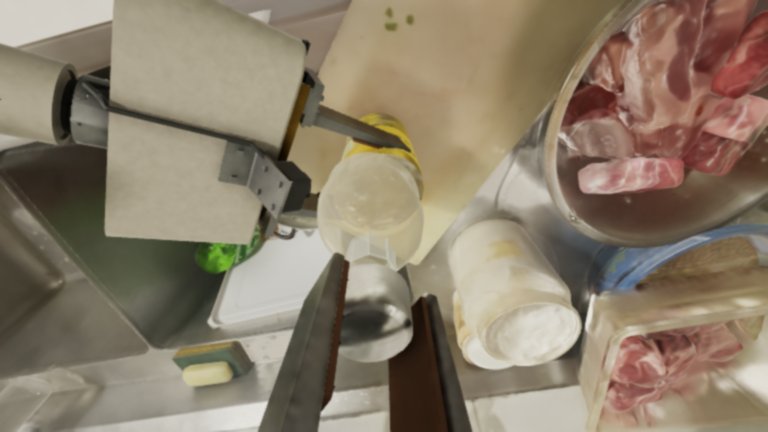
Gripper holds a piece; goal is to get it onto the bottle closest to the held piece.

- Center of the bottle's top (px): [369, 273]
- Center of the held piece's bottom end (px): [369, 294]
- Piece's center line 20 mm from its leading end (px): [368, 337]
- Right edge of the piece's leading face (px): [408, 295]
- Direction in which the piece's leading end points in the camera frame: [-0.01, -0.51, 0.86]
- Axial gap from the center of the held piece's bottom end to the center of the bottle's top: 22.2 mm
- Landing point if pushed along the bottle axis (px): [371, 258]

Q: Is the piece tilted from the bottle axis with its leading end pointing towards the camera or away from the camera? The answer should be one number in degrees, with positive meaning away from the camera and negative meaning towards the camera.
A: -0.8

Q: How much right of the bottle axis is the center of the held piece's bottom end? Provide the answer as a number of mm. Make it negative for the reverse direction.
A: +0.3

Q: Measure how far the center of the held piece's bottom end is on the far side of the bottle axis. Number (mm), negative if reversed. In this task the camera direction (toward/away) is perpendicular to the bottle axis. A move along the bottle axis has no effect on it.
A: -9.0

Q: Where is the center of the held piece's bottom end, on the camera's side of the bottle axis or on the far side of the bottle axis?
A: Camera's side
